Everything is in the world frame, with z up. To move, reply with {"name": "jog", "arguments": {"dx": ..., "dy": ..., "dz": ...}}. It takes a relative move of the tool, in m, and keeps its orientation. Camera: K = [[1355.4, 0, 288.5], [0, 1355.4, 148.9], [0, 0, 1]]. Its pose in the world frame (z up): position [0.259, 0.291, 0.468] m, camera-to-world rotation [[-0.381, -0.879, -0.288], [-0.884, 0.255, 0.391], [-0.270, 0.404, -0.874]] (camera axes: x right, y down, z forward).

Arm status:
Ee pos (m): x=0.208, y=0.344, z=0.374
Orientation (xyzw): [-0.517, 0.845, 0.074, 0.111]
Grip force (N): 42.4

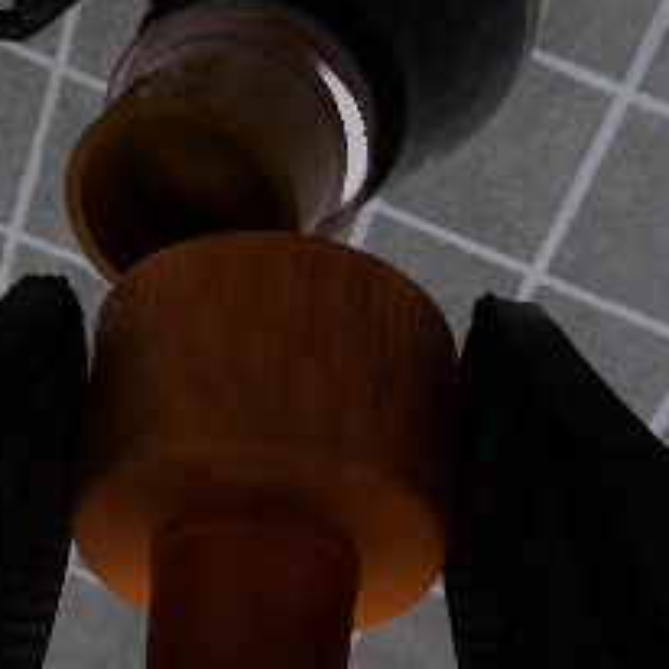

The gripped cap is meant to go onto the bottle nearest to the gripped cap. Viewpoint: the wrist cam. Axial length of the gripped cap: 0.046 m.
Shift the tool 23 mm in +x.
{"name": "jog", "arguments": {"dx": 0.023, "dy": 0.000, "dz": 0.000}}
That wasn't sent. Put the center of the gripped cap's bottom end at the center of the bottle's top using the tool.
{"name": "jog", "arguments": {"dx": 0.009, "dy": 0.012, "dz": -0.017}}
